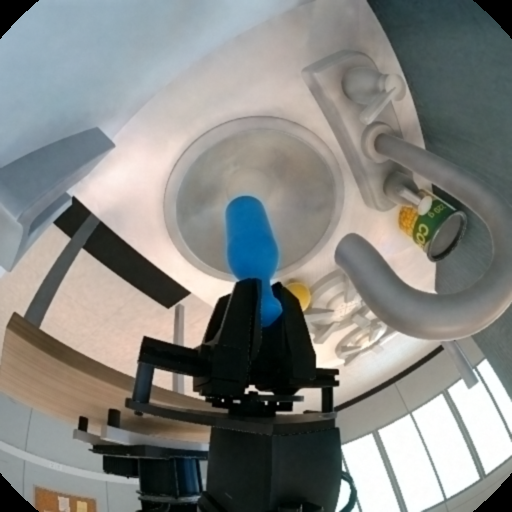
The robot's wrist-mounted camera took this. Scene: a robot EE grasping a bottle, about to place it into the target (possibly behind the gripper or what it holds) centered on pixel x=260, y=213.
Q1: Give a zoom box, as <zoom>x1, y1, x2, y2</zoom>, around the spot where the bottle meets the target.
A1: <zoom>90, 0, 400, 310</zoom>
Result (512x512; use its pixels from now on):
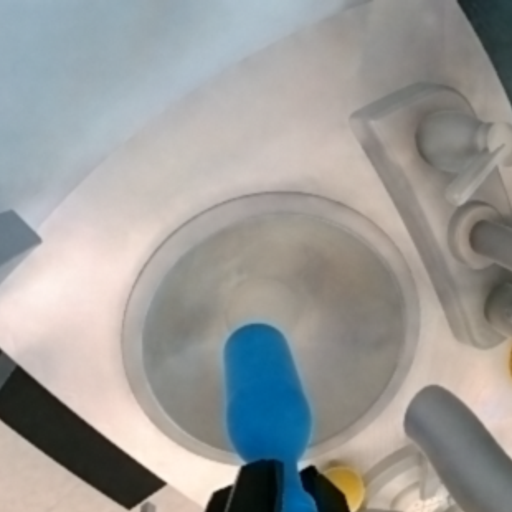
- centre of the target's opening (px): (281, 353)
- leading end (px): (256, 352)
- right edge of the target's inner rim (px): (404, 309)
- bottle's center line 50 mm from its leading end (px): (266, 410)
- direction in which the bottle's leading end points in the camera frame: [-0.12, -0.59, 0.80]
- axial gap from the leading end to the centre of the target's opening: 4 mm
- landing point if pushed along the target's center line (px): (255, 349)
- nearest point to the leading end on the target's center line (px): (282, 356)

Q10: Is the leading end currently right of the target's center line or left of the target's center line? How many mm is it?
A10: left, 12 mm

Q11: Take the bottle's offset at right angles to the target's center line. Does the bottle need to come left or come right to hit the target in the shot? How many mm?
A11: Right, 12 mm

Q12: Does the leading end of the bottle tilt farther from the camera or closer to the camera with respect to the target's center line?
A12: farther

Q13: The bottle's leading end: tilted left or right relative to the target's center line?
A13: right

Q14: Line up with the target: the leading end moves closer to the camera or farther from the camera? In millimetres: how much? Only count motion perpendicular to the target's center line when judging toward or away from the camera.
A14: farther, 8 mm
